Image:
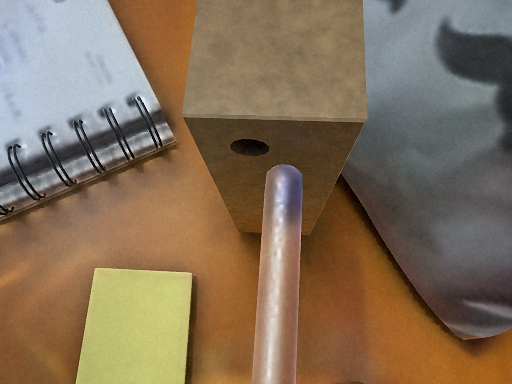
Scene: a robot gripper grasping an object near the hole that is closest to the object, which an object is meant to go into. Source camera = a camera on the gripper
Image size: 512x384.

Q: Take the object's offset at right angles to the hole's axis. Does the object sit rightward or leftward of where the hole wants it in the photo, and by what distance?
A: Rightward, 7.1 mm
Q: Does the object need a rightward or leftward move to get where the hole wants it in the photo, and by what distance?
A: Leftward, 7.1 mm
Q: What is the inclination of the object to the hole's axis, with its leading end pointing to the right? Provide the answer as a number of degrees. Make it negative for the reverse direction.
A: 1
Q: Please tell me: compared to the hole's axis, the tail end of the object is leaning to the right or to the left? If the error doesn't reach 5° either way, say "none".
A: none
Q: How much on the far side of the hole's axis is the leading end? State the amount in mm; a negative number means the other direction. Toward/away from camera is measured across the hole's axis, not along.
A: -0.2
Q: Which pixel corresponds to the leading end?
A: (284, 168)
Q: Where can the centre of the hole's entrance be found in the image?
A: (249, 147)
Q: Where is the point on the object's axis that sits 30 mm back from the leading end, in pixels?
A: (276, 332)
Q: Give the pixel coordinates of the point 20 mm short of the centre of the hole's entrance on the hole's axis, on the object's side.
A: (242, 247)
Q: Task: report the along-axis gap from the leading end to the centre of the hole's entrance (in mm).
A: 4.1 mm
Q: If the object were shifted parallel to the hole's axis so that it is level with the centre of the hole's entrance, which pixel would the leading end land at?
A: (285, 149)
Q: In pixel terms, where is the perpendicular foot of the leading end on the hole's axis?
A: (248, 167)
